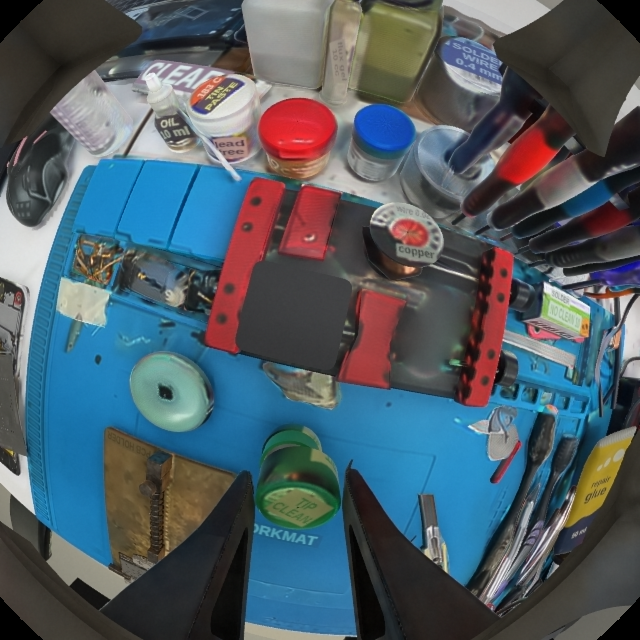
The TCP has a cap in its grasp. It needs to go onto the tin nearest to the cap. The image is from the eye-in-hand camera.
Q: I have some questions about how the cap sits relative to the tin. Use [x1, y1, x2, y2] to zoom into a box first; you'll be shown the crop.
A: [220, 410, 380, 570]
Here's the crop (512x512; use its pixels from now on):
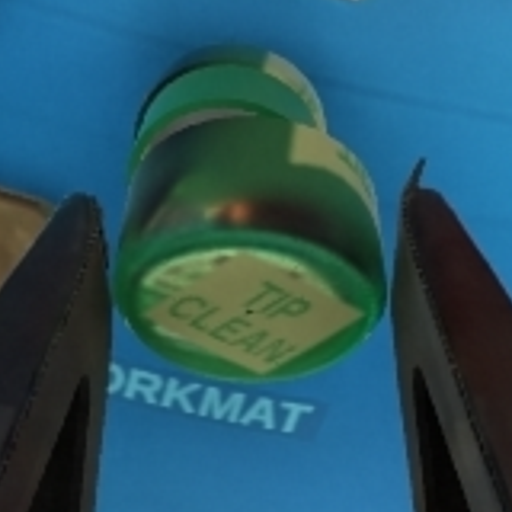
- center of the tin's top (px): (225, 188)
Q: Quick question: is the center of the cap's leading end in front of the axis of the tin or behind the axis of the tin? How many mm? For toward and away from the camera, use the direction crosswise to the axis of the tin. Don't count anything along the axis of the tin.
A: 2 mm in front
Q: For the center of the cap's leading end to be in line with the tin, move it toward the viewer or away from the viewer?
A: away
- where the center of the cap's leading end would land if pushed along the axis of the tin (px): (253, 176)
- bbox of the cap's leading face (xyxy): [128, 116, 375, 289]
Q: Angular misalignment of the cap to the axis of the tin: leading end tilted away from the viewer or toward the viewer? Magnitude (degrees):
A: 16 degrees toward
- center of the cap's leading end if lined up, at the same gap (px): (221, 223)
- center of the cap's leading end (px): (251, 210)
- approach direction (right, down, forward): [-0.04, 0.06, 1.00]
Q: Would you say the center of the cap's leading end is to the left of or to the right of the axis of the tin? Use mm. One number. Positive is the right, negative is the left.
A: 4
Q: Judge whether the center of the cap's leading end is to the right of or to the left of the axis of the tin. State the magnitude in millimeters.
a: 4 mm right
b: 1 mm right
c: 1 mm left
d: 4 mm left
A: a
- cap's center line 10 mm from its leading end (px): (250, 268)
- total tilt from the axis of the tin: 16 degrees
